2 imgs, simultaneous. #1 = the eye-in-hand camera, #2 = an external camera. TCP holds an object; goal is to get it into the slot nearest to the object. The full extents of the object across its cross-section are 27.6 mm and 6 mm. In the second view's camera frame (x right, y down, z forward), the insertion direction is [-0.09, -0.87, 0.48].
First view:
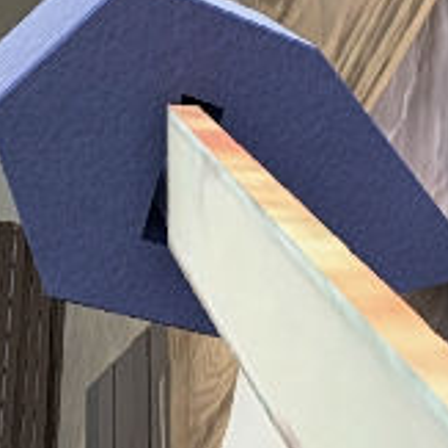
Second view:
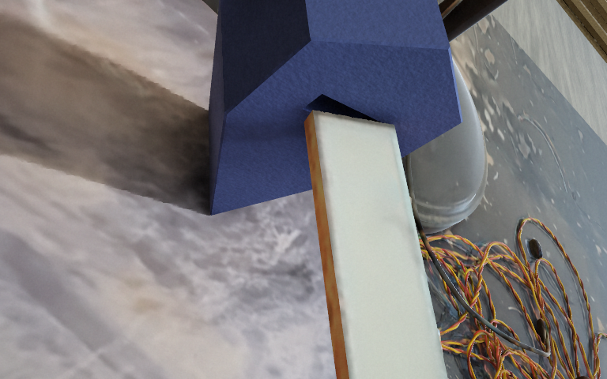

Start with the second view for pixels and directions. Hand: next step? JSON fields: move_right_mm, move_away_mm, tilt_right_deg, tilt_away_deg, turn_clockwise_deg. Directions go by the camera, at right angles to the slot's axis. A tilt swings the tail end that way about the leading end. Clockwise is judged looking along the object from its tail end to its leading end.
{"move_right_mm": 0.0, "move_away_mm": 0.2, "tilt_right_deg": 0, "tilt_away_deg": -2, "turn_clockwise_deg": 16}
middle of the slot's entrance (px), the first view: (181, 174)
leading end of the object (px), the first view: (182, 178)
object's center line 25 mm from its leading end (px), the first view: (209, 213)
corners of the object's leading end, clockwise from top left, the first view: (166, 104), (198, 106), (196, 245), (167, 245)
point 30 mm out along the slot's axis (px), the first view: (211, 221)
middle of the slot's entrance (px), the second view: (349, 118)
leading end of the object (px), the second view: (349, 122)
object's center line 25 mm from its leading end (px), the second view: (362, 198)
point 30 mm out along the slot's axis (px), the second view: (363, 208)
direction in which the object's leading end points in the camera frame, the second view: [-0.11, -0.89, 0.45]
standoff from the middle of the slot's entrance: 1.6 mm
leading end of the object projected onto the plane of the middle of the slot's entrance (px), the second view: (349, 118)
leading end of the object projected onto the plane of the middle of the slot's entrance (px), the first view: (180, 175)
